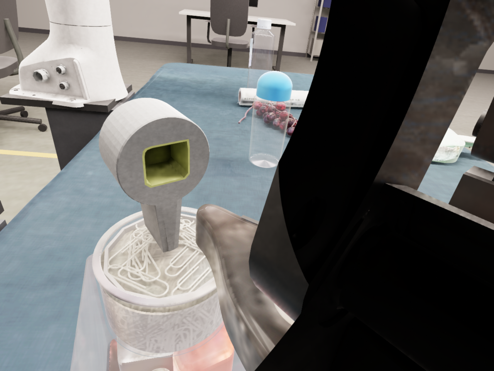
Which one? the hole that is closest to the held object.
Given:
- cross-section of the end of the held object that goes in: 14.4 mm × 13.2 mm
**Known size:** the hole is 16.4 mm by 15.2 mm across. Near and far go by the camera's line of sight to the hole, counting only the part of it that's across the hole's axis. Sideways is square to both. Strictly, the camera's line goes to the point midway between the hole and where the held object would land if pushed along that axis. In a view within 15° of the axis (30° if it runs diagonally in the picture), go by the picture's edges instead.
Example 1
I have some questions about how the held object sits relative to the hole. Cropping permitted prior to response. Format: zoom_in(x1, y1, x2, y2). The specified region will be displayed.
zoom_in(100, 60, 320, 280)
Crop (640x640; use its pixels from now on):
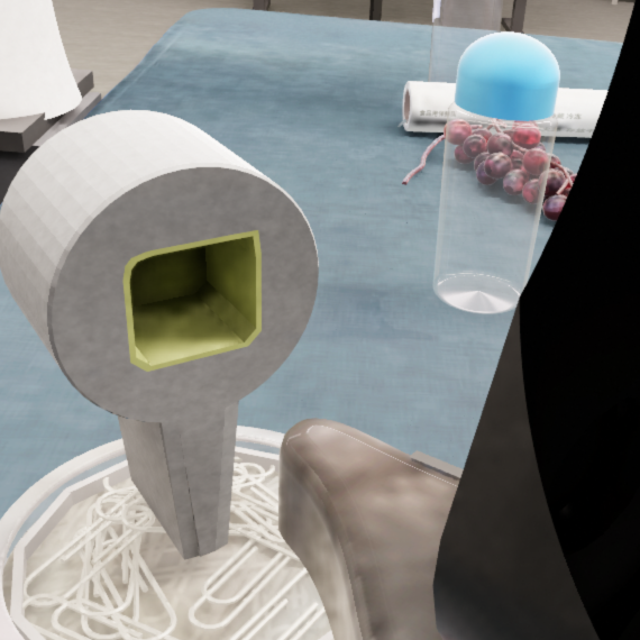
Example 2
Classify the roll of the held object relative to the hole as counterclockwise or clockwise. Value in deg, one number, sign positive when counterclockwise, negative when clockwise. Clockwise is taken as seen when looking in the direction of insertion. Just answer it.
-1
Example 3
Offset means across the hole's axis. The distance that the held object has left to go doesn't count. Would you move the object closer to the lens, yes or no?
Yes
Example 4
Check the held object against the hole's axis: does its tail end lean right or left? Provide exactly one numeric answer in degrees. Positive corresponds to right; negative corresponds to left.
+5
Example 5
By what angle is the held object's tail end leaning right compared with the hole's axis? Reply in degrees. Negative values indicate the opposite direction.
+5
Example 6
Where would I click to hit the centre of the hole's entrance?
(196, 302)
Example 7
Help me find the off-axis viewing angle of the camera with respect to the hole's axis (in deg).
35°
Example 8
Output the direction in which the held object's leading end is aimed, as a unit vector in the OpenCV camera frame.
[-0.65, -0.42, 0.63]
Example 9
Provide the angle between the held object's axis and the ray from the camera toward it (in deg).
48°
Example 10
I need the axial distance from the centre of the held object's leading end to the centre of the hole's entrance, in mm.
29 mm
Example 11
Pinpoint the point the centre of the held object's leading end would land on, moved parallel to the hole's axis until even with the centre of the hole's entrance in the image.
(186, 343)
